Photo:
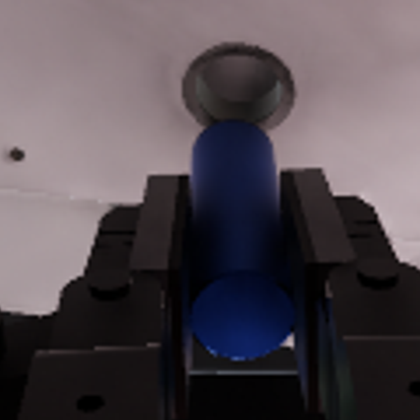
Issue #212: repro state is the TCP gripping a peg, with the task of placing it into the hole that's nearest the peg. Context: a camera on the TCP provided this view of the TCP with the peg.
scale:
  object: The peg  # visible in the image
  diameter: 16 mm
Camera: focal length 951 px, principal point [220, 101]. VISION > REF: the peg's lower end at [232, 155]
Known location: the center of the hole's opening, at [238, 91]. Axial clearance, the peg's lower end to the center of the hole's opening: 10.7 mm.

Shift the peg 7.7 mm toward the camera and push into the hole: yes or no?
No. Tilt the peg's tail end 4 degrees left and 10 degrees away from the camera, pivoting on its leading end. Then make that move, and guide it straight in.
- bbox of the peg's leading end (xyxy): [190, 118, 274, 191]
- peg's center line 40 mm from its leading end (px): [240, 279]
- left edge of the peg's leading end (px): [190, 153]
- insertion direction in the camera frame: [0.06, -0.57, 0.82]
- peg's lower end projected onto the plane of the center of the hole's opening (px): [235, 122]
